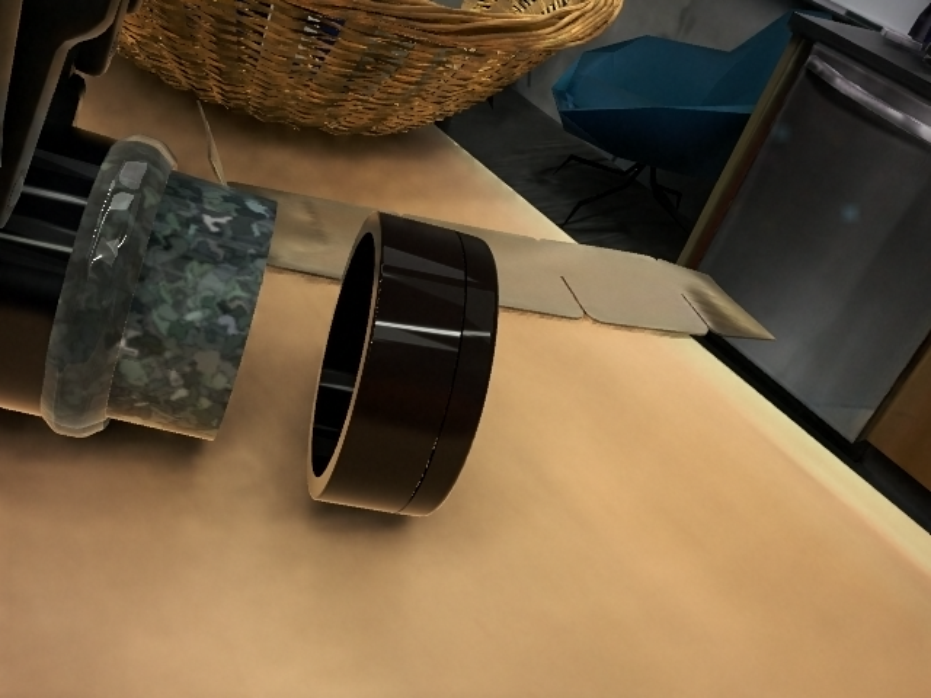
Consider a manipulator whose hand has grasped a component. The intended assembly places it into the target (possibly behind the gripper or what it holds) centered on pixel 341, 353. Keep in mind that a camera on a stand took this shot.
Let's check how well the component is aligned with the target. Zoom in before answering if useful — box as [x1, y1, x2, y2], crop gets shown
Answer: [0, 30, 560, 590]
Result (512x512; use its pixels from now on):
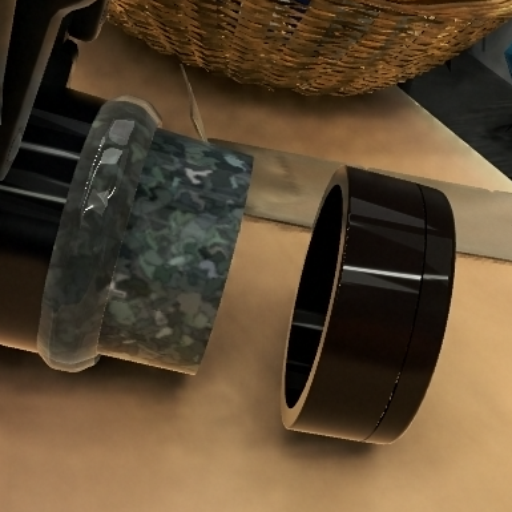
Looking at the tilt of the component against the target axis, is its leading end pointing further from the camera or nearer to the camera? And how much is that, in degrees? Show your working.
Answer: If it were straight, the component would be seen about 87° from end-on
It's seen about 87° from end-on
Its tail end leans 87 - 87 = 0°
Answer: 0°
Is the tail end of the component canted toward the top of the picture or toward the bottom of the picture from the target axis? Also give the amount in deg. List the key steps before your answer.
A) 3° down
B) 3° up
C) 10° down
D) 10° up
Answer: Leading end at [222, 264]
30 mm back along its center line: [51, 220]
If it were straight, that would be at [50, 227]
The difference has a component of 7.8 px toward the top of the picture
At about 5.75 px/mm, that's 7.8 / 5.75 = 1.4 mm
Its tail end leans asin(1.4 / 30) = 3° that way, so its leading end points toward the bottom of the picture
Answer: B
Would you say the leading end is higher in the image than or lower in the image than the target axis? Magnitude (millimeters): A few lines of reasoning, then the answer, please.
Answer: Leading end at [222, 264], target at [311, 295]
Gap along the axis ≈ 16.9 mm
Pushed straight in, it lands at [312, 283]
Its miss has a component of 11.6 px toward the top of the picture
Scale that way ≈ 5.35 px/mm
Offset = 11.6 / 5.35 = 2.2 mm
Answer: Higher, 2.2 mm
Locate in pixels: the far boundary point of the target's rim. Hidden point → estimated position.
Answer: [297, 291]
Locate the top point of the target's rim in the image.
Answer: [335, 183]
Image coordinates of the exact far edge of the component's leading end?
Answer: [216, 264]
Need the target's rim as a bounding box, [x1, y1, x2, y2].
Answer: [284, 184, 342, 407]
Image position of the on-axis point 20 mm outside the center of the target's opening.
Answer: [203, 272]
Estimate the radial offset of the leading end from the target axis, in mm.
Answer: 2.8 mm
